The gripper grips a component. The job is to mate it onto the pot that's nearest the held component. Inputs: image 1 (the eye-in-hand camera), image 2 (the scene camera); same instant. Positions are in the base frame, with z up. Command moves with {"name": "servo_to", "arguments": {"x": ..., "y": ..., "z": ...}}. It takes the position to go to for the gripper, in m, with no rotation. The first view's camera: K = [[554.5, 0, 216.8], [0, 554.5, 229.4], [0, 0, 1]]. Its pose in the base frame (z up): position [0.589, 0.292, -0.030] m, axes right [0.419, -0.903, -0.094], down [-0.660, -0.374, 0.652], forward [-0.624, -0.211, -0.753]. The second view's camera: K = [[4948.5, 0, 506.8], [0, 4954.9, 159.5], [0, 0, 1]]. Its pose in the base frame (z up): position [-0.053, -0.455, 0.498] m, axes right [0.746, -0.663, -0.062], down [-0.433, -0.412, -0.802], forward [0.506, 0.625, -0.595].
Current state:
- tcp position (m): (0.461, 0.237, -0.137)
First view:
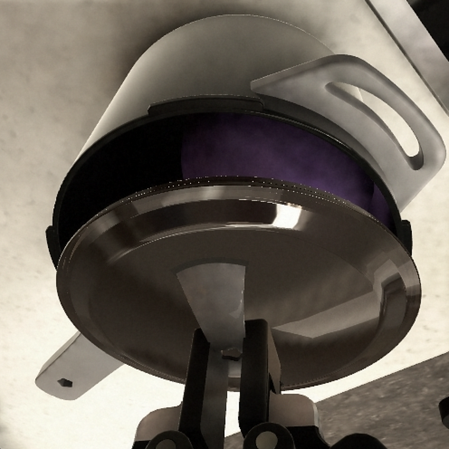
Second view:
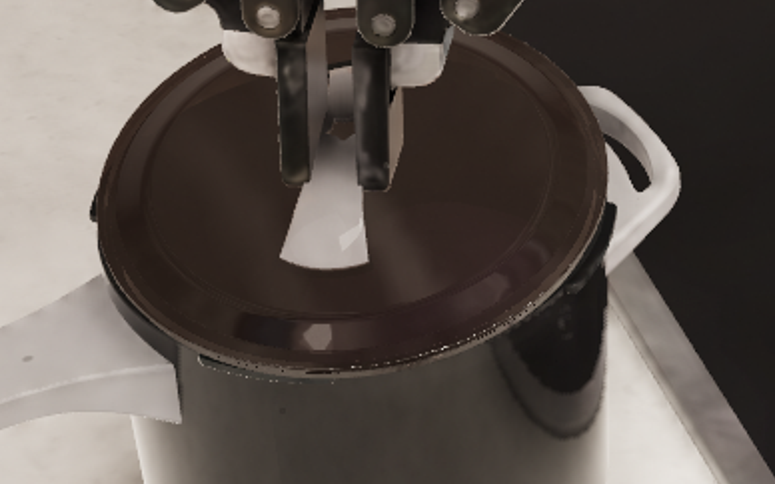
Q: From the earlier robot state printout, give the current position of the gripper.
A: (0.461, 0.237, -0.137)
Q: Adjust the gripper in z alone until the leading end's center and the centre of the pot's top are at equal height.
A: {"name": "servo_to", "arguments": {"x": 0.461, "y": 0.237, "z": -0.146}}
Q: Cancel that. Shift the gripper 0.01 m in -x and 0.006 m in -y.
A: {"name": "servo_to", "arguments": {"x": 0.451, "y": 0.231, "z": -0.137}}
